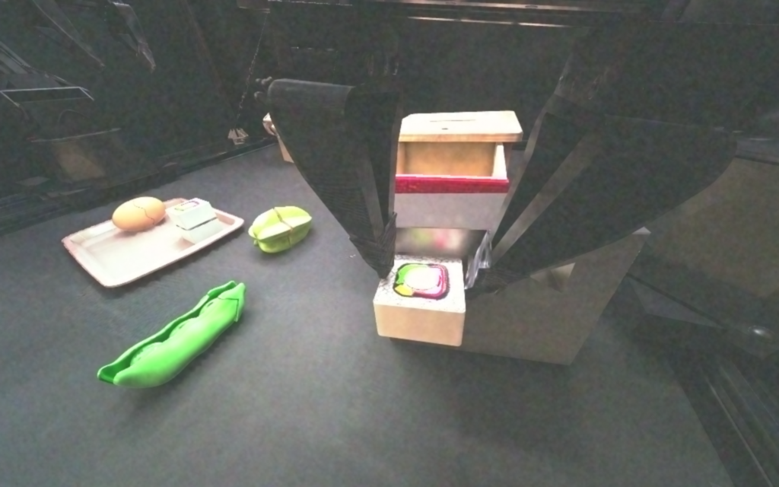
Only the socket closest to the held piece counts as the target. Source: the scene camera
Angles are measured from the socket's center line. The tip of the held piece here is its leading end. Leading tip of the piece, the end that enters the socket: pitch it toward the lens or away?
Toward the lens
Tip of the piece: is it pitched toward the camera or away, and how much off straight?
Away, 4°
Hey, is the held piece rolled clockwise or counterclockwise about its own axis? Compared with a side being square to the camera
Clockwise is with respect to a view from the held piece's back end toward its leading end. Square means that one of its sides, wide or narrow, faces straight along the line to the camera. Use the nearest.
Counterclockwise
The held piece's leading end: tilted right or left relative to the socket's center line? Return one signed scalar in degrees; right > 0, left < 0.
0
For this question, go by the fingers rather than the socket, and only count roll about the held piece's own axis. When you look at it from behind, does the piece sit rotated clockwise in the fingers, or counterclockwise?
counterclockwise
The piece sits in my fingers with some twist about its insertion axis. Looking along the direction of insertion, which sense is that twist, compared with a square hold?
Counterclockwise
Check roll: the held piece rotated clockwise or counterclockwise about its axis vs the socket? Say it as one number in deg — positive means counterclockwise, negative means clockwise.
-1
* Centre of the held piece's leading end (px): (424, 271)
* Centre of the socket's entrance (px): (434, 269)
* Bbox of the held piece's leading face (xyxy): [390, 253, 461, 289]
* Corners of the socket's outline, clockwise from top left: (397, 250), (473, 254), (469, 288), (400, 282)
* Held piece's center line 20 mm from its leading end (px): (420, 297)
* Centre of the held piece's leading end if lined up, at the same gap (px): (433, 273)
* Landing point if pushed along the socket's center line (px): (425, 268)
